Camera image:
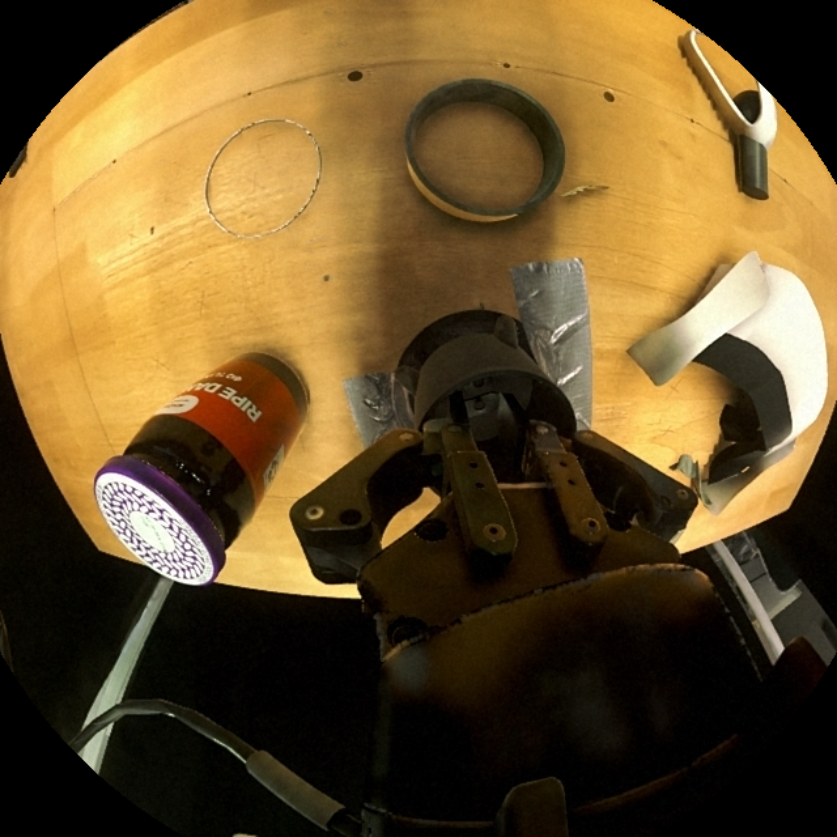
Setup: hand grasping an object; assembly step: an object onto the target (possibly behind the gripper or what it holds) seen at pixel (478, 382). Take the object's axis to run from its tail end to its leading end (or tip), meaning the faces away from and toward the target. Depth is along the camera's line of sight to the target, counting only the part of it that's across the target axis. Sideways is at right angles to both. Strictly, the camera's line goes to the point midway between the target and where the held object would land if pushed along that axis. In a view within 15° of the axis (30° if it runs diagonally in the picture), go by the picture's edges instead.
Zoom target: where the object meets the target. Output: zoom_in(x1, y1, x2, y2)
zoom_in(400, 330, 540, 470)
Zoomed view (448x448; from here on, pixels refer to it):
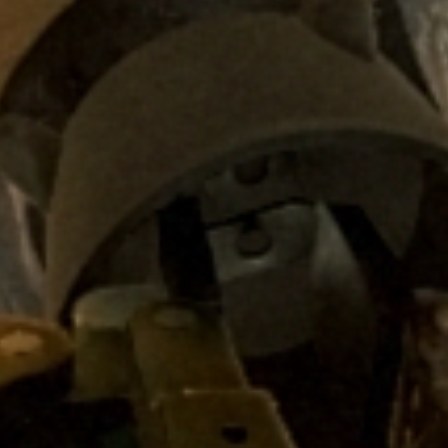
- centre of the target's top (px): [251, 169]
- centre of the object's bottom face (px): [252, 237]
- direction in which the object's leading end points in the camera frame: [0.01, -0.48, 0.88]
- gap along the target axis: 33.5 mm
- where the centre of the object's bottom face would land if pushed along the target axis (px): [223, 163]
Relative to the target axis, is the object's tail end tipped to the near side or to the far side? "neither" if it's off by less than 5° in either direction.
neither
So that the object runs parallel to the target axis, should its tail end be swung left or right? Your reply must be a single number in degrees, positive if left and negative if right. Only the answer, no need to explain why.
-1
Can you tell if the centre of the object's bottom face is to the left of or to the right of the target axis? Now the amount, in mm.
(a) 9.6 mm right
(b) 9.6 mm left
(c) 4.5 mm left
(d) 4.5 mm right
c
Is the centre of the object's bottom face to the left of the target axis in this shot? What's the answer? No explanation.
yes
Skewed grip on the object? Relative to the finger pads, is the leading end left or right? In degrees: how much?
Hard to tell from this view: probably between 10° left and 45° right. A closer look or another angle would help.
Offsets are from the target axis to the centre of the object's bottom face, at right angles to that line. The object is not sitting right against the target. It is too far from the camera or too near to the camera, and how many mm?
Too near to the camera, by 3.2 mm.
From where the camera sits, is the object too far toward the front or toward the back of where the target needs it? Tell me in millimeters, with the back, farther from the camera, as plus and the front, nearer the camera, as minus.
-3.2 mm
